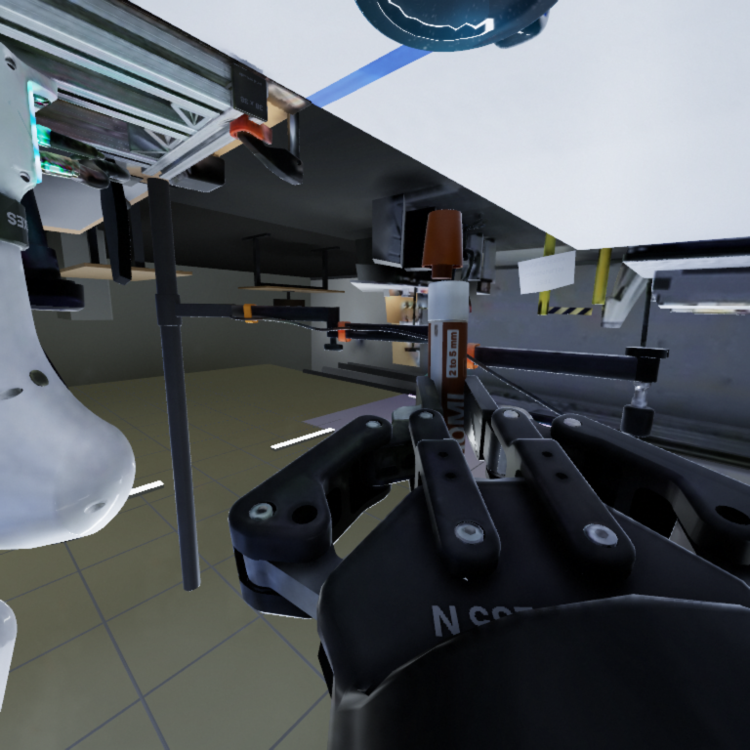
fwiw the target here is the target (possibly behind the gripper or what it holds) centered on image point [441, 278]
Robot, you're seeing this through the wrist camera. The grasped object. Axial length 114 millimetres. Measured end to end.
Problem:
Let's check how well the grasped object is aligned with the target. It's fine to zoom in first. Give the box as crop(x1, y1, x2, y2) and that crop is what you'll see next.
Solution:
crop(400, 250, 510, 360)
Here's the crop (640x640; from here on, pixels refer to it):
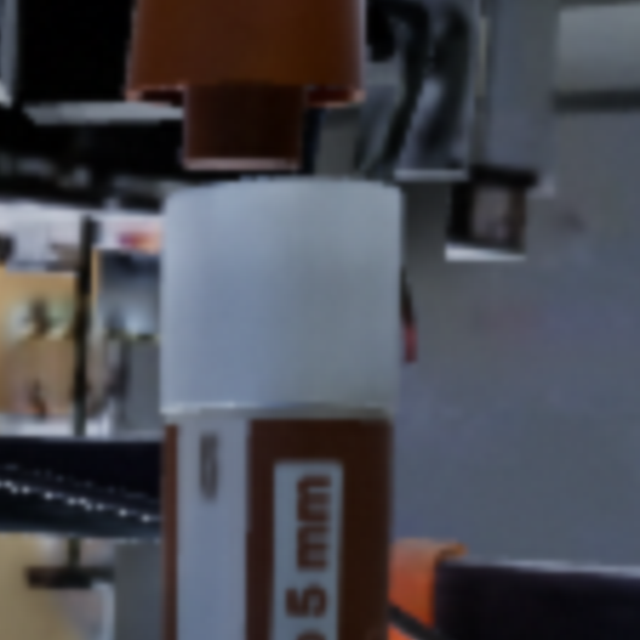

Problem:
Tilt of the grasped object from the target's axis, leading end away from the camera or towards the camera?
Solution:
away

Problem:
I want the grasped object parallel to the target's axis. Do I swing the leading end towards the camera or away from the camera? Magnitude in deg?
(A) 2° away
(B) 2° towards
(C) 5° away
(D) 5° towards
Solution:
D

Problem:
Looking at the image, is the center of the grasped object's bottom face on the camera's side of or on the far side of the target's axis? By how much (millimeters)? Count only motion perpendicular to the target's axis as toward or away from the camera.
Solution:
Unclear from this view: probably between 13.0 mm to the camera's side and 9.0 mm to the far side. A closer look or another angle would help.

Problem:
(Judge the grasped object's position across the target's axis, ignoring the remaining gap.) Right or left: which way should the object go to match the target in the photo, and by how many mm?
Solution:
Left, 3.2 mm

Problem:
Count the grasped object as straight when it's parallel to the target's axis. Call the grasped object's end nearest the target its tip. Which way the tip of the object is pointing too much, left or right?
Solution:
It points too much to the left.

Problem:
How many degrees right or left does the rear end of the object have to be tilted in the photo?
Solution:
2° left.
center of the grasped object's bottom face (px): (281, 195)
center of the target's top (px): (241, 165)
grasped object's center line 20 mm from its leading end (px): (277, 457)
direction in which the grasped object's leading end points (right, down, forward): [0.00, -1.00, -0.09]
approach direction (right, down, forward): [0.02, -0.98, -0.18]
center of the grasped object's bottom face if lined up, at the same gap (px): (239, 199)
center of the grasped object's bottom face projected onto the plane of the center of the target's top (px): (283, 159)
